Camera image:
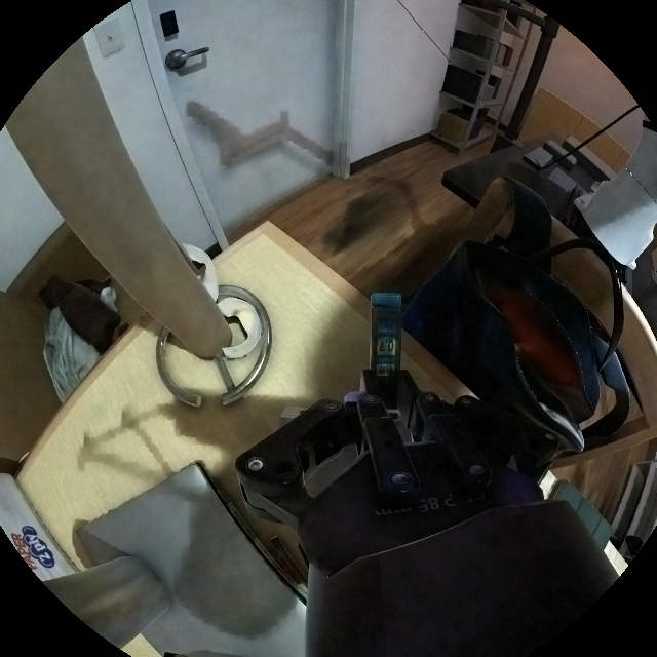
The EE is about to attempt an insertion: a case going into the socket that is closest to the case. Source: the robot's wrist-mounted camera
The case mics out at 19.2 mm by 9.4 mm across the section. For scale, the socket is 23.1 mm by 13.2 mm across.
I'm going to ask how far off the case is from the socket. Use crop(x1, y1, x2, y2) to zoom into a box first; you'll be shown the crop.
crop(300, 290, 440, 430)
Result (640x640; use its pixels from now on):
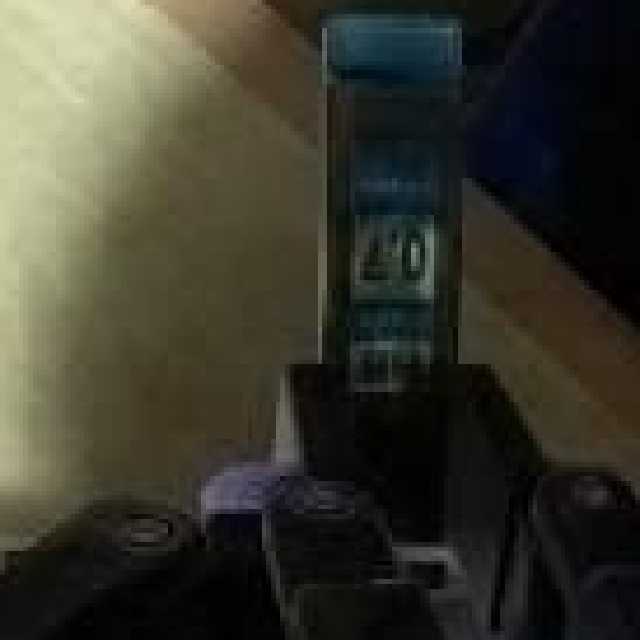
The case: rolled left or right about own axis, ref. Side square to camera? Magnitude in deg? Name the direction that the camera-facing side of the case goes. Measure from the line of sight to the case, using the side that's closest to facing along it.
right, 10°
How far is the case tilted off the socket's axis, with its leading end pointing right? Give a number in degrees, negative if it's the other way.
+1
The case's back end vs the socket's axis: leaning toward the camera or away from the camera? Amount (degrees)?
toward, 2°
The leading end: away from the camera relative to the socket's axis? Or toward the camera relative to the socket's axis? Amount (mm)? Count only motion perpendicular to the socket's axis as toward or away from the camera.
Hard to tell from this view: probably between 5 mm toward and 5 mm away. I'd look again from closer, or from another side.
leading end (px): (379, 535)
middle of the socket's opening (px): (380, 575)
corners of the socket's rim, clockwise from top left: (297, 561), (445, 561), (467, 588), (308, 589)
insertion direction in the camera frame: [-0.04, 1.00, -0.01]
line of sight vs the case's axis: 72°
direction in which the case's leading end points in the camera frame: [-0.01, 1.00, 0.01]
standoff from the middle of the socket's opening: 6 mm
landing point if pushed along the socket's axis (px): (375, 576)
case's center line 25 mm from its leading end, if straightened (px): (391, 366)
